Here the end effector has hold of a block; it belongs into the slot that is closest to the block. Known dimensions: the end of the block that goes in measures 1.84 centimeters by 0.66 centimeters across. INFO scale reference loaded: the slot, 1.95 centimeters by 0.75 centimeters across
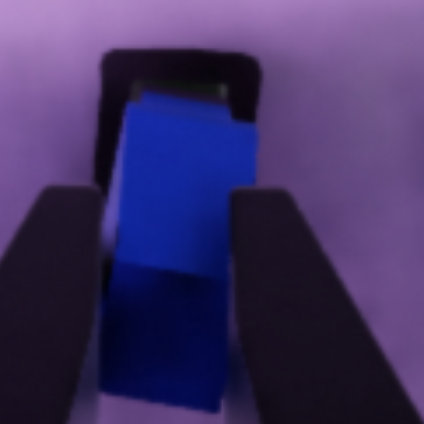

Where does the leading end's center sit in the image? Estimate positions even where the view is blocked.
(162, 201)

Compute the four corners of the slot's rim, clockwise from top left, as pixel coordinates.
(130, 78), (228, 82), (214, 310), (119, 306)

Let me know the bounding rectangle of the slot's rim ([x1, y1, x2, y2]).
[119, 78, 228, 310]

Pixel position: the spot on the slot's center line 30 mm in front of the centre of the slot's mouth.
(179, 383)

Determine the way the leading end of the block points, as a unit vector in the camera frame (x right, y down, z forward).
[0.03, -0.33, 0.94]

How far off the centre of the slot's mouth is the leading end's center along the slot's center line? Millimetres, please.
1.7 mm

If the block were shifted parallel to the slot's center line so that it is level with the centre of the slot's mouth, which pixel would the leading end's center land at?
(162, 192)

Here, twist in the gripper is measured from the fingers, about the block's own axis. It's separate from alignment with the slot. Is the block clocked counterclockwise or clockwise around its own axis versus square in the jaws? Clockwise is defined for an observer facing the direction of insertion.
Clockwise

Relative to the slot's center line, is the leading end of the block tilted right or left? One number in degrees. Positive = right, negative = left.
0

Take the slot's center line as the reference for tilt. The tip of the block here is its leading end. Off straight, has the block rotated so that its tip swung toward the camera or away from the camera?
Away from the camera

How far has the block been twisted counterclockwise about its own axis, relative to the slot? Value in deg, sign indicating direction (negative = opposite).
-8

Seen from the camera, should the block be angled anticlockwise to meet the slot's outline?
Yes

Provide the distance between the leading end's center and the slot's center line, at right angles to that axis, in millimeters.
0.9

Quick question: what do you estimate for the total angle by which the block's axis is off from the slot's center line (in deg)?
4
